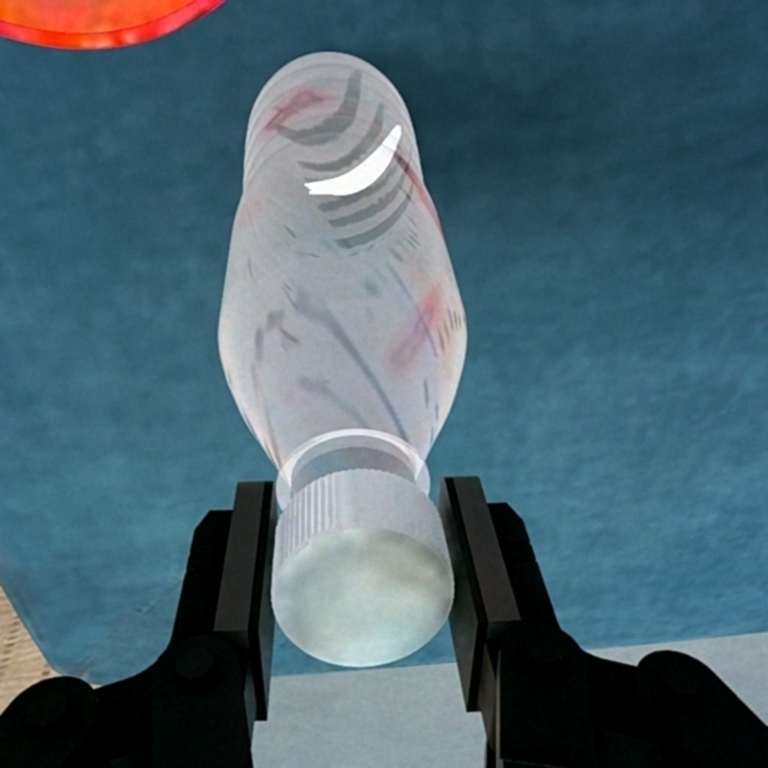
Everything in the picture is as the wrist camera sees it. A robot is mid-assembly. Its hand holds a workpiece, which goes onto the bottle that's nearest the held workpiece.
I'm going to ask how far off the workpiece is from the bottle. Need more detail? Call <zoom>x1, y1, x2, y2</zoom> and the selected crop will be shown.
<zoom>200, 390, 480, 670</zoom>
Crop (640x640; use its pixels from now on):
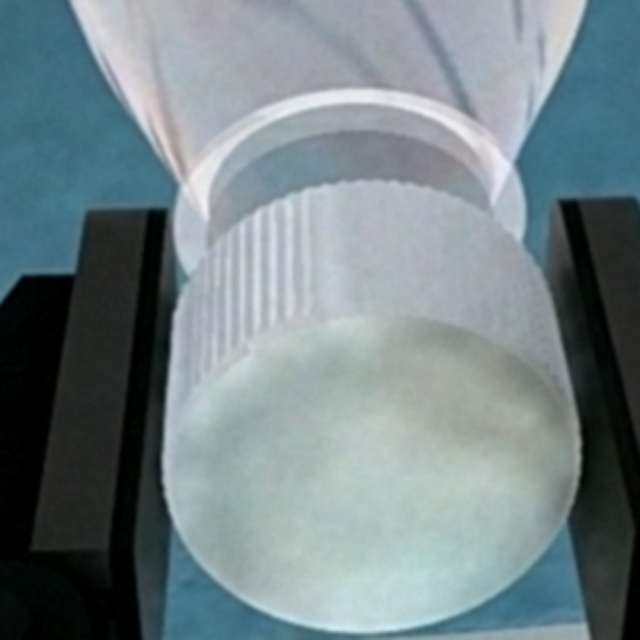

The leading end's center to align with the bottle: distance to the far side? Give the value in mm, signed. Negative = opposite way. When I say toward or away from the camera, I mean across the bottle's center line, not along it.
0.1

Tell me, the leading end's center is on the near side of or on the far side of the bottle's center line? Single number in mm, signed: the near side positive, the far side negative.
0.1
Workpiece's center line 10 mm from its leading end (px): (370, 418)

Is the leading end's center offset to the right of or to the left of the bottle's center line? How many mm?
Right, 0.5 mm

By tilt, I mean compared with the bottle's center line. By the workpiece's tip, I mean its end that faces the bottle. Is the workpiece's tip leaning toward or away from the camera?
It's leaning away from the camera.

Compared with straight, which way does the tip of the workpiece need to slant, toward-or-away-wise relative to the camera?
Toward the camera
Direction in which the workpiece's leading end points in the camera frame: [-0.07, -0.43, 0.90]

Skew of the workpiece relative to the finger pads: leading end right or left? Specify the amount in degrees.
0°
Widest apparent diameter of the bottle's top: 354 px
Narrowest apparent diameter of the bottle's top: 239 px
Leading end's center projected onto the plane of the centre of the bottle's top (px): (356, 231)
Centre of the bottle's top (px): (351, 232)
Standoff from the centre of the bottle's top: 12.6 mm
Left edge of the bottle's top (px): (173, 246)
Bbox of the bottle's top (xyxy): [174, 105, 526, 345]
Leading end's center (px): (364, 341)
